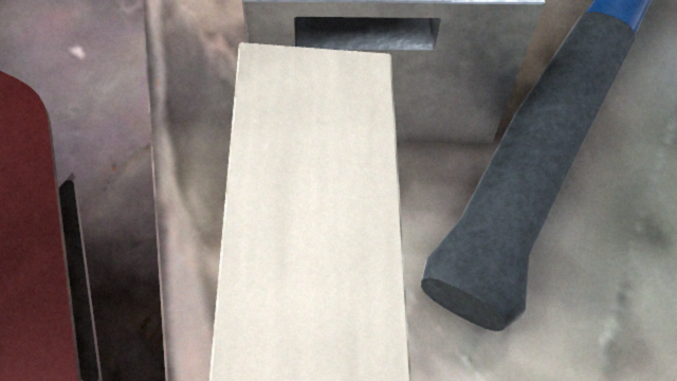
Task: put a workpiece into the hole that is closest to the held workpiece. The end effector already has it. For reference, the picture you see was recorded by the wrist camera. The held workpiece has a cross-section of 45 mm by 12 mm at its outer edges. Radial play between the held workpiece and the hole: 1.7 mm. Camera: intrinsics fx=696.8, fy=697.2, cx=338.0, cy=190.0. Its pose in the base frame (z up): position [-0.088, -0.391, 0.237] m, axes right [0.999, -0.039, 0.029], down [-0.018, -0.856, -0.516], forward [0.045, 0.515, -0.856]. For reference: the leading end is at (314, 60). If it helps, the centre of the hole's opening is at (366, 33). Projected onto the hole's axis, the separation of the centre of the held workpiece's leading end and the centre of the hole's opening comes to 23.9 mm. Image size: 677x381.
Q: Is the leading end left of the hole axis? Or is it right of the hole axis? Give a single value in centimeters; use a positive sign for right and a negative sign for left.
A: -1.68

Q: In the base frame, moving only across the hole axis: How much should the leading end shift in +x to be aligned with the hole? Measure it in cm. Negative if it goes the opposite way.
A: +1.75

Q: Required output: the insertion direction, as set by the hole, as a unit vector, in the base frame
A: [0.02, 1.00, 0.00]

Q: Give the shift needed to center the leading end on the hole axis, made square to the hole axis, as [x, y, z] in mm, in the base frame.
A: [17.5, -0.4, -13.3]

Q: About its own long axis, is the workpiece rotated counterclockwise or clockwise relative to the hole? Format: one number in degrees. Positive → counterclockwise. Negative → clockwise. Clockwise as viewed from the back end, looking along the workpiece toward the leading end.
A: -5

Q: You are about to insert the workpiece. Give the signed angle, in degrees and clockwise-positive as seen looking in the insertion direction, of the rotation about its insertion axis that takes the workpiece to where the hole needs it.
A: -5°

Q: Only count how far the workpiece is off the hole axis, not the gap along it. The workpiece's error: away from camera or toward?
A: Toward the camera.
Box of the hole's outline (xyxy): [294, 16, 441, 50]
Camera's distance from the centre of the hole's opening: 24.1 cm
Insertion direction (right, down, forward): [-0.02, -0.86, 0.52]
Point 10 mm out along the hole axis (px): (367, 56)
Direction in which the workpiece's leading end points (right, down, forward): [-0.01, -0.86, 0.52]
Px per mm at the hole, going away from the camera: 2.1
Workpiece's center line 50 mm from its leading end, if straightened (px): (313, 204)
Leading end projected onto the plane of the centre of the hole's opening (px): (314, 3)
